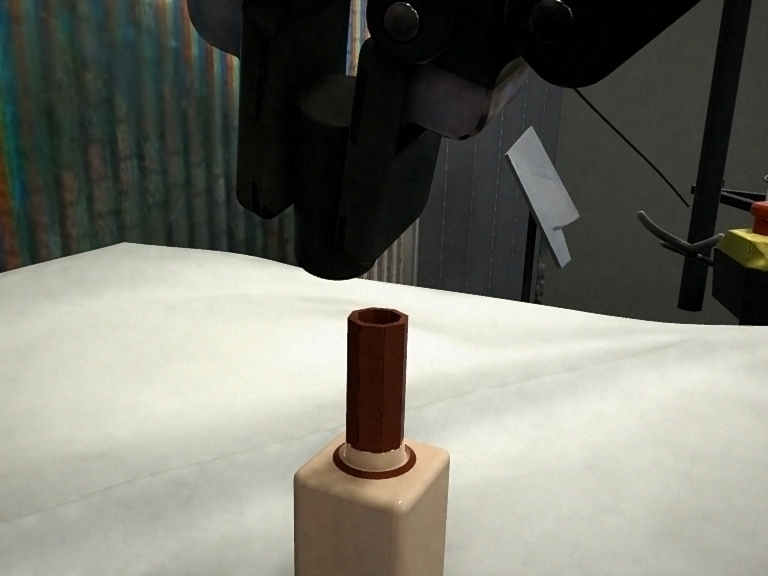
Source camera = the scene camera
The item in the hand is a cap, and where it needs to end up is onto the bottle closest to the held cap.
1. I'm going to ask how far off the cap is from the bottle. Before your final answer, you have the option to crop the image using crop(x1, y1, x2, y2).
crop(170, 70, 490, 390)
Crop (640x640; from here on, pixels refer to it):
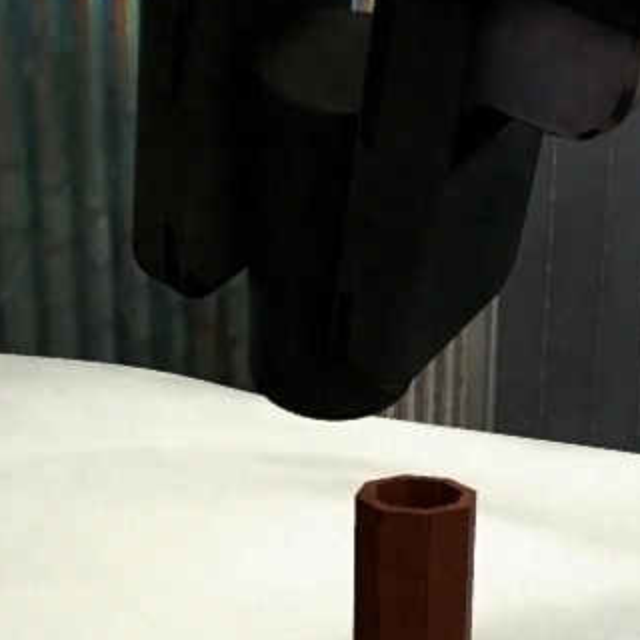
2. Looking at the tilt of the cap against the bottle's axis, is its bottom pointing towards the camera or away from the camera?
away
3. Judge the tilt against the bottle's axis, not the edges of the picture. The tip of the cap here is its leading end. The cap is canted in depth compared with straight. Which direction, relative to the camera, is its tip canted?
Away from the camera
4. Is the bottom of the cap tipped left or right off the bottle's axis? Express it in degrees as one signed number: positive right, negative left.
-3
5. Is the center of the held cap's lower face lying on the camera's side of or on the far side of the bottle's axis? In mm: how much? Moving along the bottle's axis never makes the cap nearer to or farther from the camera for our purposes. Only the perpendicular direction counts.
0.6 mm to the far side
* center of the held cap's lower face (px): (331, 363)
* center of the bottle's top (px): (416, 493)
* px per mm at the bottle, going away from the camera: 3.1
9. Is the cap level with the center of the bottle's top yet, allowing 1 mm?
no
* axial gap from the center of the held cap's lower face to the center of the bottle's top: 13.4 mm
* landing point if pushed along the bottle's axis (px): (330, 490)
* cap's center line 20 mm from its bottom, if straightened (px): (332, 162)
